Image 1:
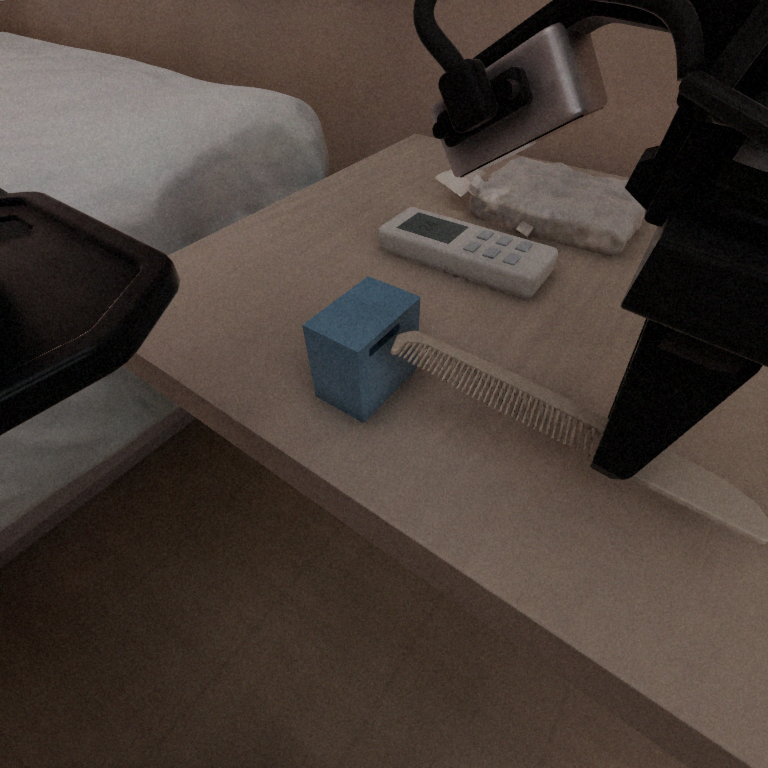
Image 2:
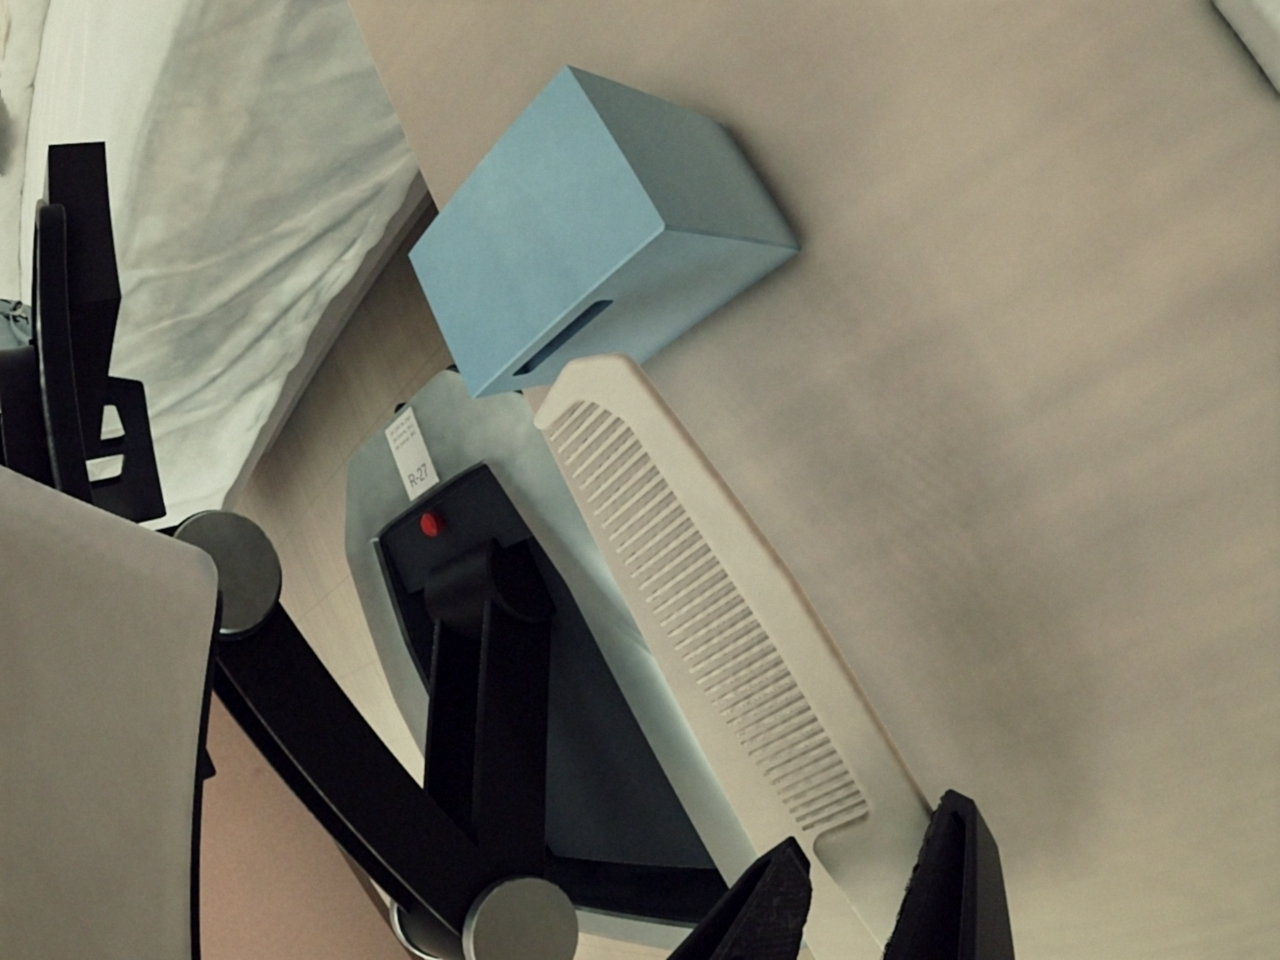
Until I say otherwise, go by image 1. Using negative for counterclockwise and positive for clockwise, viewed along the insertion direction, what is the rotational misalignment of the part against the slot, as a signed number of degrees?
+9°
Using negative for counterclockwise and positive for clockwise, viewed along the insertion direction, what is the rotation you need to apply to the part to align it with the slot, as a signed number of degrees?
-9°
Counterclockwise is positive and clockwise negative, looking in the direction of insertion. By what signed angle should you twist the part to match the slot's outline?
+9°
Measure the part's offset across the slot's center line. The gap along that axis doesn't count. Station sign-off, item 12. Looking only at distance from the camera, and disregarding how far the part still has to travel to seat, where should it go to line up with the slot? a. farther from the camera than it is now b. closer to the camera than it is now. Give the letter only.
a
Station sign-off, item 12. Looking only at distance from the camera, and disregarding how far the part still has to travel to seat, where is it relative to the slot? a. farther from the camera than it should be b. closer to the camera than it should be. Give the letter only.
b
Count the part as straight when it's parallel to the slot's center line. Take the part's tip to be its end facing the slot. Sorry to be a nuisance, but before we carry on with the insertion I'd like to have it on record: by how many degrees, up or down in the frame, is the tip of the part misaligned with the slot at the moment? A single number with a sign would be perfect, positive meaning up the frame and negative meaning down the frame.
+3°
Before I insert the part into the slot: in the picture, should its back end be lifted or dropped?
Lifted
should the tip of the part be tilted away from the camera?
yes
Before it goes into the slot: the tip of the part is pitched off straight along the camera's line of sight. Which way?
Toward the lens
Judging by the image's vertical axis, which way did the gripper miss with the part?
Up
